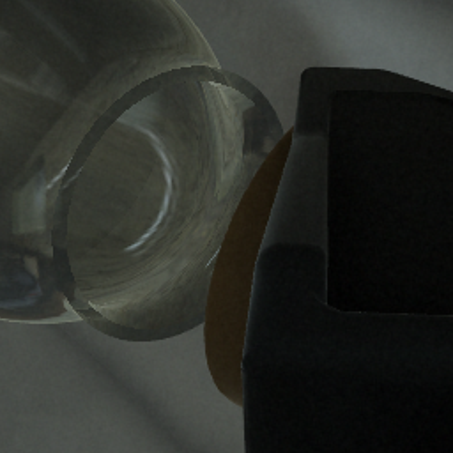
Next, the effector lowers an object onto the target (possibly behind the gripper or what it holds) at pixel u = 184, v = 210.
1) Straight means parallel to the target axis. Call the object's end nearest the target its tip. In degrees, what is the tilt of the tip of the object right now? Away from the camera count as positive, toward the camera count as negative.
-12°
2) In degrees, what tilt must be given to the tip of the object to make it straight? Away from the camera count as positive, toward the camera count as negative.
+12°
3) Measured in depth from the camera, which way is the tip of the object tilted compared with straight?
Toward the camera
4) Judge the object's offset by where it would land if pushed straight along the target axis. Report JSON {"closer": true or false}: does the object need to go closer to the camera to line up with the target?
{"closer": true}
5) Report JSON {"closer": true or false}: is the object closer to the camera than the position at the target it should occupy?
{"closer": false}
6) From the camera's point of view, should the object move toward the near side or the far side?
Toward the near side.
